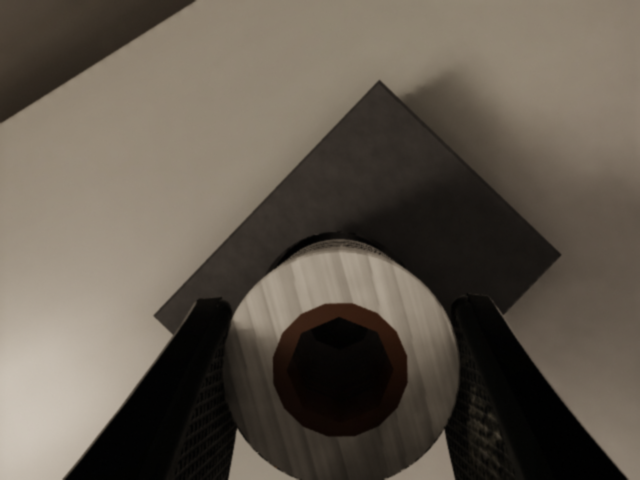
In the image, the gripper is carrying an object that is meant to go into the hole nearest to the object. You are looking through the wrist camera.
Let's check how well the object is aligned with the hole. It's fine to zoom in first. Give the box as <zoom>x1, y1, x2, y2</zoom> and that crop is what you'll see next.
<zoom>130, 160, 450, 480</zoom>
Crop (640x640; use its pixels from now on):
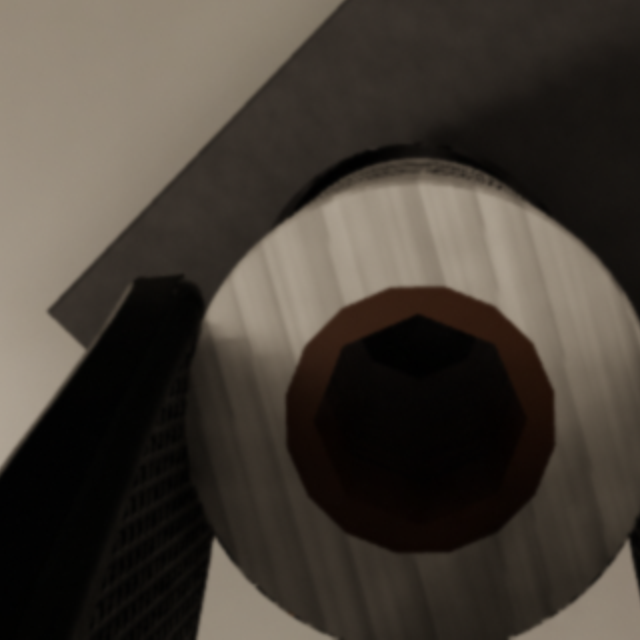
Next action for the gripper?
It's lined up and straight, so push it straight in.
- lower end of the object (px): (418, 311)
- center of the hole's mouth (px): (415, 308)
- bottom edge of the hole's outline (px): (415, 472)
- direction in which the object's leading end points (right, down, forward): [0.03, -0.03, 1.00]
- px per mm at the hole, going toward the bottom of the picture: 8.6
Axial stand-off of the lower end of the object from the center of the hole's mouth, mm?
Can't tell exactly when looking along the axis: roughly 0 to 13 mm. A side view would settle it.
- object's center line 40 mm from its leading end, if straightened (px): (433, 385)
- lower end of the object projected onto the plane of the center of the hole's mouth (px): (417, 303)
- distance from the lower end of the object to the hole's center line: 0.5 mm
